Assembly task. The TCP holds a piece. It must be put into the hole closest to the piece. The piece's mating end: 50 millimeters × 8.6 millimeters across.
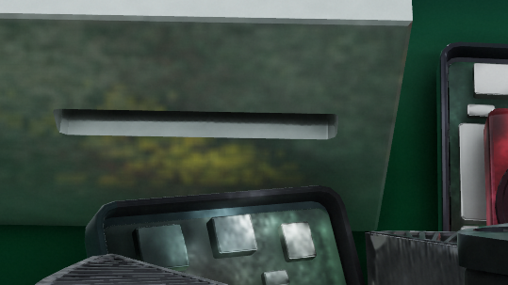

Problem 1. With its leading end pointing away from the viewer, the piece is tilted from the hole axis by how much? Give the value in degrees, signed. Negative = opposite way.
-5.9

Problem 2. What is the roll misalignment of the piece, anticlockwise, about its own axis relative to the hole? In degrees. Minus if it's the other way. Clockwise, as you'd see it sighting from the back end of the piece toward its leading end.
-22.5

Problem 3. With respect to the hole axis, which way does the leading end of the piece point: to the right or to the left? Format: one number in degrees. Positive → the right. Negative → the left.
-14.5

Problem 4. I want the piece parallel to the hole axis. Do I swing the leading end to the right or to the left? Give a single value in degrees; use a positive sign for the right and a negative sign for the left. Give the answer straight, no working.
14.5

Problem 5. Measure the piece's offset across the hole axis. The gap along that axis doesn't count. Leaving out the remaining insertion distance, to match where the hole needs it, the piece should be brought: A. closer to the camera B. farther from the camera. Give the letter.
A

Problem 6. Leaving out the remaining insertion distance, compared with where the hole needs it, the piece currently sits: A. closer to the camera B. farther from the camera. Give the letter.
B

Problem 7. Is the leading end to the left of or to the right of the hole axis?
Right

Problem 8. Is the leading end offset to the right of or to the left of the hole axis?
Right
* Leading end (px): (213,199)
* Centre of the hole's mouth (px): (196,124)
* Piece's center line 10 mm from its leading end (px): (224,251)
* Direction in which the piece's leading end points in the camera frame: [-0.23, -0.88, 0.43]
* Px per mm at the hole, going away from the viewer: 2.6
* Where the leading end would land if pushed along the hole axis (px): (215,149)
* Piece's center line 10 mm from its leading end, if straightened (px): (211,250)
